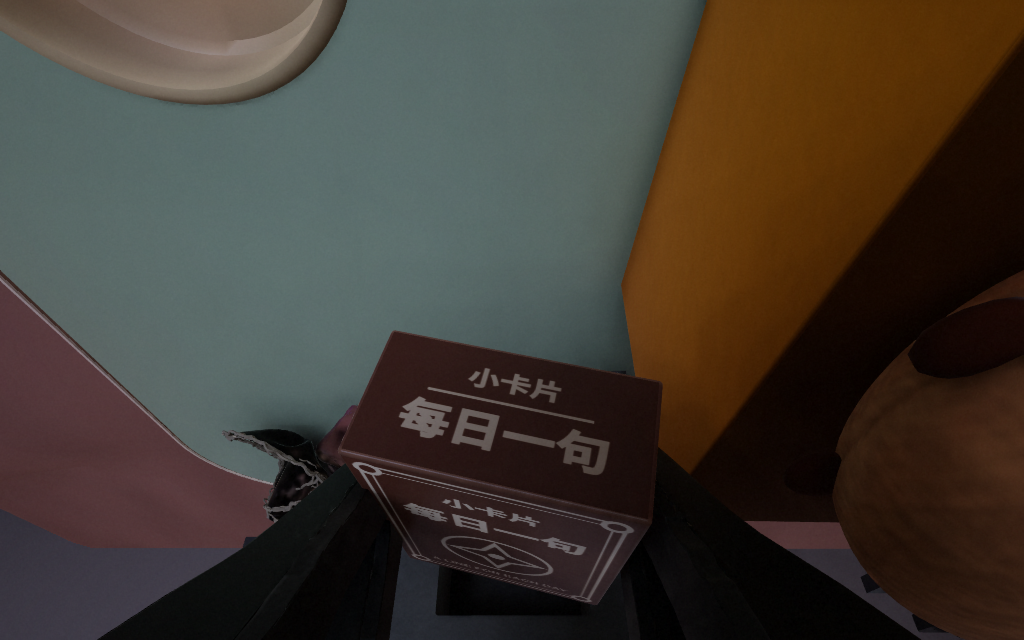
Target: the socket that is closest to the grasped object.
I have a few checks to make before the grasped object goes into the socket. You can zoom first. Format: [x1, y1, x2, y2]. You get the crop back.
[260, 210, 690, 640]
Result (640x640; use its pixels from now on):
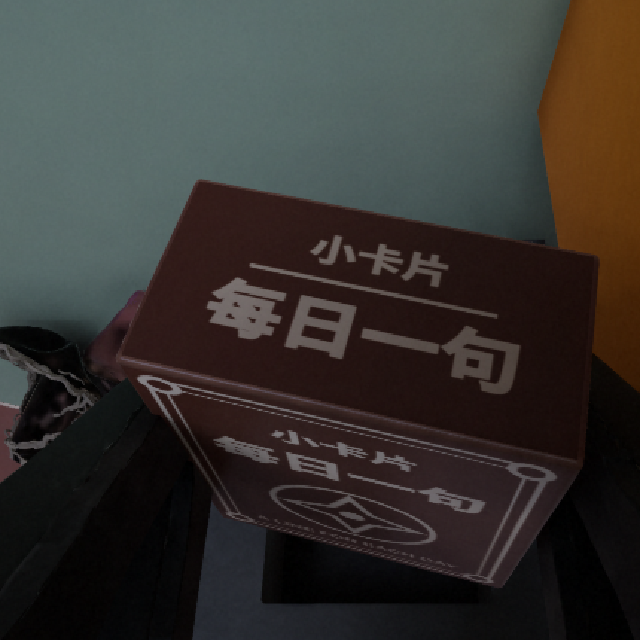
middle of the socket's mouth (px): (376, 535)
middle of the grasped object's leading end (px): (374, 479)
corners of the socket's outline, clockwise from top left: (271, 474), (482, 473), (492, 603), (260, 603)
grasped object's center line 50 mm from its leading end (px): (367, 328)
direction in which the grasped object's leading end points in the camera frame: [0.01, 0.60, 0.80]
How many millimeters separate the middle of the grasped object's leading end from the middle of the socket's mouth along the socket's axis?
Can't tell exactly from nearly end-on: probably 44 to 63 mm. A look from the side would help.
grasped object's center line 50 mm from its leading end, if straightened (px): (361, 310)
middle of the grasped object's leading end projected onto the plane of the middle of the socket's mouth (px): (380, 560)
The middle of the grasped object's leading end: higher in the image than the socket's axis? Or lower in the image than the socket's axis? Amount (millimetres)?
lower, 4.5 mm
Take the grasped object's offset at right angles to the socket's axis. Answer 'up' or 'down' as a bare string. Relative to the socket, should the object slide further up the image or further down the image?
up
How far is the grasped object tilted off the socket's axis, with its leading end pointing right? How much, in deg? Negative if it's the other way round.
-1
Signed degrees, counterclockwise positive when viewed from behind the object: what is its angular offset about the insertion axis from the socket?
-13
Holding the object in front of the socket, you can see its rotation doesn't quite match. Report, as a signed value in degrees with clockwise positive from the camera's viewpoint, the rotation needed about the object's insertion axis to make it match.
-13 degrees
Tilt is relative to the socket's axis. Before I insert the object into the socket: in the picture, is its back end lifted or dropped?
Dropped
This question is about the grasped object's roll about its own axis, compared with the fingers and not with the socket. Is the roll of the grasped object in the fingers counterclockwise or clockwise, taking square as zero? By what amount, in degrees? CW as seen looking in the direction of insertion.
clockwise, 14°
